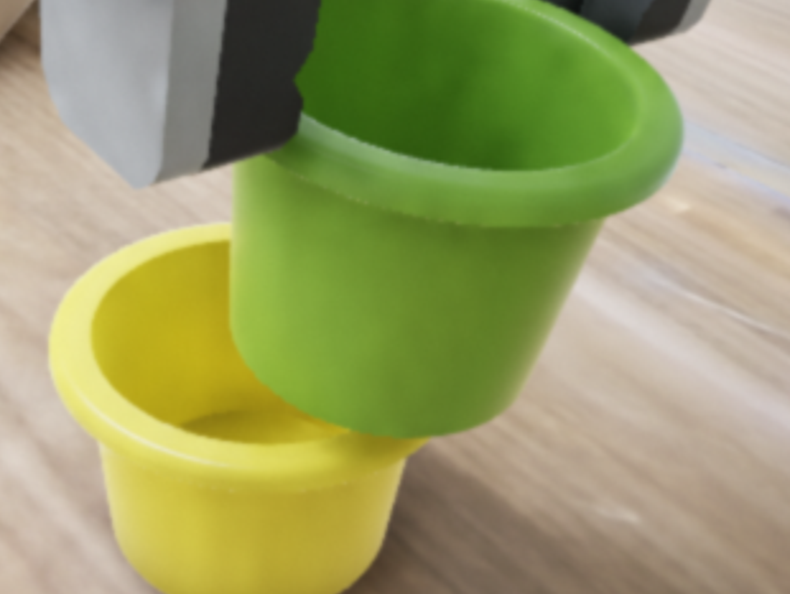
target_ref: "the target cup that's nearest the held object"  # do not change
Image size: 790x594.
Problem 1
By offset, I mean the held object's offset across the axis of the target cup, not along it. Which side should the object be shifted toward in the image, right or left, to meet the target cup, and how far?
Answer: Left, 16 mm
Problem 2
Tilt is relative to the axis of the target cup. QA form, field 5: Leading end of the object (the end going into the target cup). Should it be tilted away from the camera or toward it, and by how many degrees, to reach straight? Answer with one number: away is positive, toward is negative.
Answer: -3°
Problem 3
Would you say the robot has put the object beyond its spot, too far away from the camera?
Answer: No
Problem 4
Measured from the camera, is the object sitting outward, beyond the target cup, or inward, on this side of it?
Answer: Inward
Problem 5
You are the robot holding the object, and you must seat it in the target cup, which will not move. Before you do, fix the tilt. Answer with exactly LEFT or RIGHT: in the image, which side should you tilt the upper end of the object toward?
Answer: LEFT
